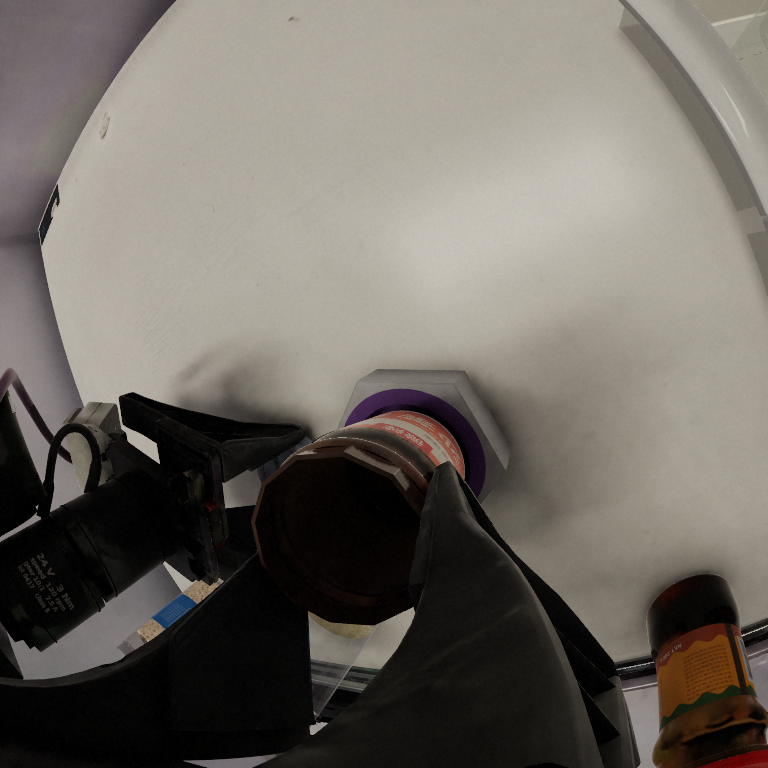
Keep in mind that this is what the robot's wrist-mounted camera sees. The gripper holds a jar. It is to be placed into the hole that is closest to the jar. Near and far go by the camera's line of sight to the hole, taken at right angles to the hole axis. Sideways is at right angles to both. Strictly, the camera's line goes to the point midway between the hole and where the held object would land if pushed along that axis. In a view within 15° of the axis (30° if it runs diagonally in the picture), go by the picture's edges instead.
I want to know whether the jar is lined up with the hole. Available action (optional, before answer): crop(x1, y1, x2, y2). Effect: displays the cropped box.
crop(220, 310, 590, 680)
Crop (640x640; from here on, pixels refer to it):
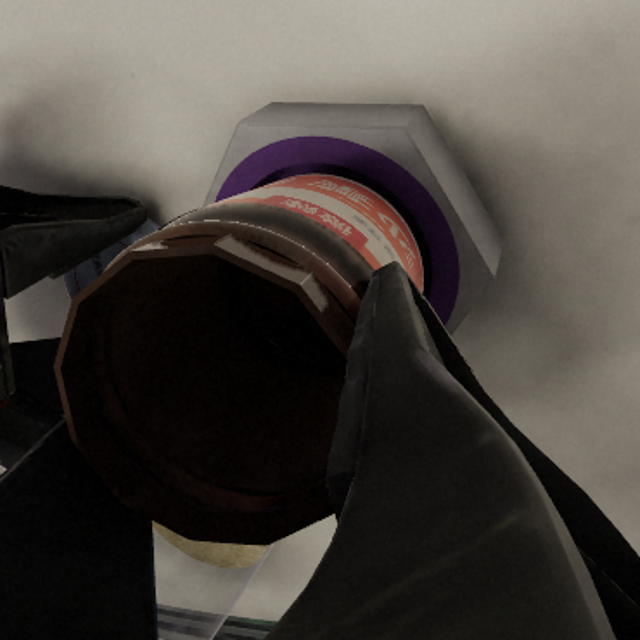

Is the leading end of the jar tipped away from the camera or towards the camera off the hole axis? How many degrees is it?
18.0° away

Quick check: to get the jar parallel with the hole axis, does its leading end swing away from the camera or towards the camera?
Towards

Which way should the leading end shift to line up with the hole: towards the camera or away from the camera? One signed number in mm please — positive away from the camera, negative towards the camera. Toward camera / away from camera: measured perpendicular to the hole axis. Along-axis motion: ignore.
0.6

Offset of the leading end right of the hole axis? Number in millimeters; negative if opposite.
0.5

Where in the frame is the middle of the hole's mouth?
[327, 263]

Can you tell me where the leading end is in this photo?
[319, 276]

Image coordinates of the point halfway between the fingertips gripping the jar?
[215, 328]

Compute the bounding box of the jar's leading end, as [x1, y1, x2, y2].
[226, 178, 418, 367]

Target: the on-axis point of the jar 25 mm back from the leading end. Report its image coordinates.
[300, 297]

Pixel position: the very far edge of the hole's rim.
[277, 327]

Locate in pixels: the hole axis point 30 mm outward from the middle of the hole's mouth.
[288, 313]

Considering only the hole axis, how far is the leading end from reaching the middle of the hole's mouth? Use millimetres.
8.3 mm

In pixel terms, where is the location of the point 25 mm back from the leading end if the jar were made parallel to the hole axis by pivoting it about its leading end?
[286, 319]

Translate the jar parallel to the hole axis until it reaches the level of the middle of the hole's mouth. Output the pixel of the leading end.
[329, 263]

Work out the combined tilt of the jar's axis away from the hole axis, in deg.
18.1
